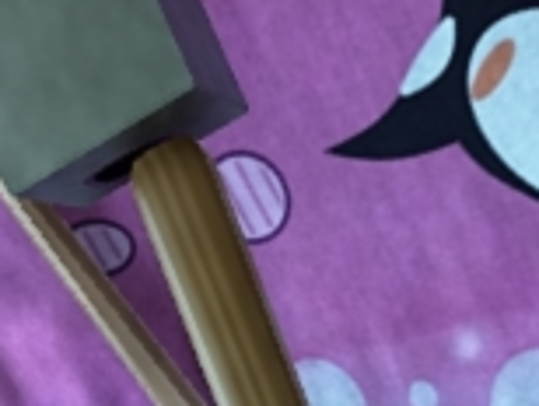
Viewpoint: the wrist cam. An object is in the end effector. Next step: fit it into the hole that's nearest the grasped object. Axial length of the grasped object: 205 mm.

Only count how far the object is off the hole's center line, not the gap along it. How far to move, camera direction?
5 mm away from the camera.

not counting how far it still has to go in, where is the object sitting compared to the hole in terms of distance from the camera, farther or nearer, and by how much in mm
nearer, 5 mm

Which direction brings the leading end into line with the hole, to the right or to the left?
Left

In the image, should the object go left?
Yes

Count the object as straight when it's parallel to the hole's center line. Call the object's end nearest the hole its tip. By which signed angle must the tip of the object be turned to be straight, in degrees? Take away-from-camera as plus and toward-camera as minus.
-8°

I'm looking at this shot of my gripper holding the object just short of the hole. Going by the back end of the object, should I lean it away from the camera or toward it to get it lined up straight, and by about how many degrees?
Away from the camera, 8°

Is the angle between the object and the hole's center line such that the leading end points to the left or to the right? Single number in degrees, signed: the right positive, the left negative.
3

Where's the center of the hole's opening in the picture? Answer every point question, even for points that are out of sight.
(136, 159)

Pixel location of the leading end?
(163, 150)

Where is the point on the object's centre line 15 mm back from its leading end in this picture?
(209, 266)

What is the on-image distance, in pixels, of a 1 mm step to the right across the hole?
8.1

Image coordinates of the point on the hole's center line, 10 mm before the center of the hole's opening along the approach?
(171, 235)

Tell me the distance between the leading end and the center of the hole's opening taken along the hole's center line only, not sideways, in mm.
2 mm

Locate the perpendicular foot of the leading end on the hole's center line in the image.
(142, 172)
